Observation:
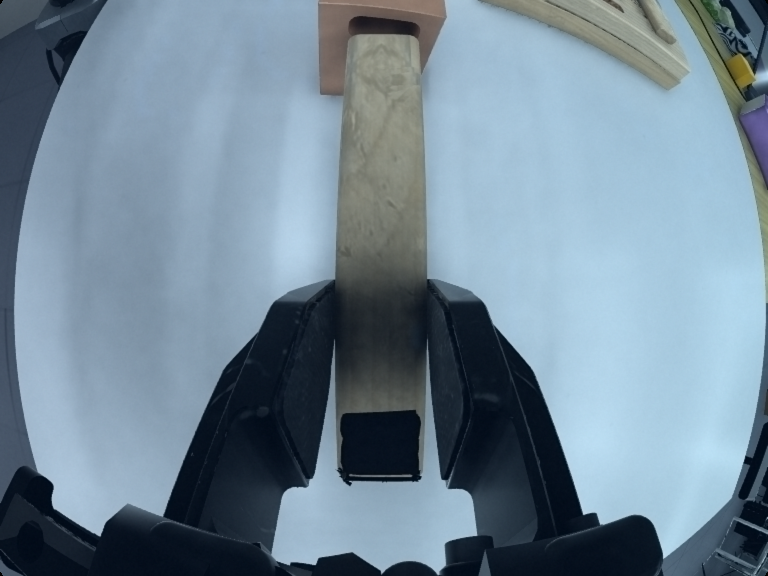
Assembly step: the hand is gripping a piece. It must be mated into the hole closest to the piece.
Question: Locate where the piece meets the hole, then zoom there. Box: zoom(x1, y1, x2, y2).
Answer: zoom(150, 0, 540, 390)
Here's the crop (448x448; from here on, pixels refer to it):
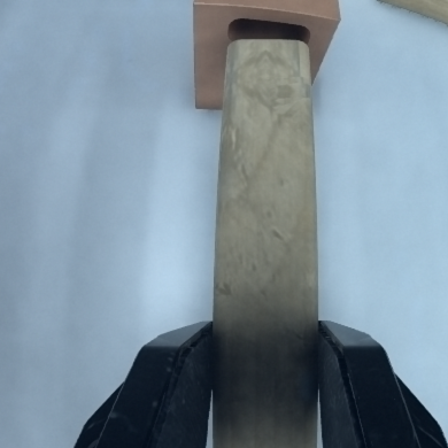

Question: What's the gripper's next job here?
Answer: Turn the piece 8° clockwise, as seen from its tail end. Then slide it straight in.

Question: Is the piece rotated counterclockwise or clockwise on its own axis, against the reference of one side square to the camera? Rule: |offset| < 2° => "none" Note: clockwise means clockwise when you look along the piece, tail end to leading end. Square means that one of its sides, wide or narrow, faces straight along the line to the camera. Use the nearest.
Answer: none

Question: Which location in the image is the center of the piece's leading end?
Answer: [268, 49]

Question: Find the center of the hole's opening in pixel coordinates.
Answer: [269, 34]

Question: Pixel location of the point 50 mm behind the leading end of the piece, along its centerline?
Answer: [266, 188]

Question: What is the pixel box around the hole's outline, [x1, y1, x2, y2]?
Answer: [227, 18, 310, 49]

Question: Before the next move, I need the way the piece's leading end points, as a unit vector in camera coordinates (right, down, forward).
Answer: [0.01, -1.00, 0.05]

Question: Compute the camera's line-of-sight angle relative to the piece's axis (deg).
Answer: 44°

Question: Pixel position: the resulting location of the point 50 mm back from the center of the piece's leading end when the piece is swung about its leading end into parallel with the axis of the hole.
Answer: [262, 188]

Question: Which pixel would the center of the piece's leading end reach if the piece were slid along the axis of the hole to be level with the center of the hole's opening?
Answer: [268, 33]
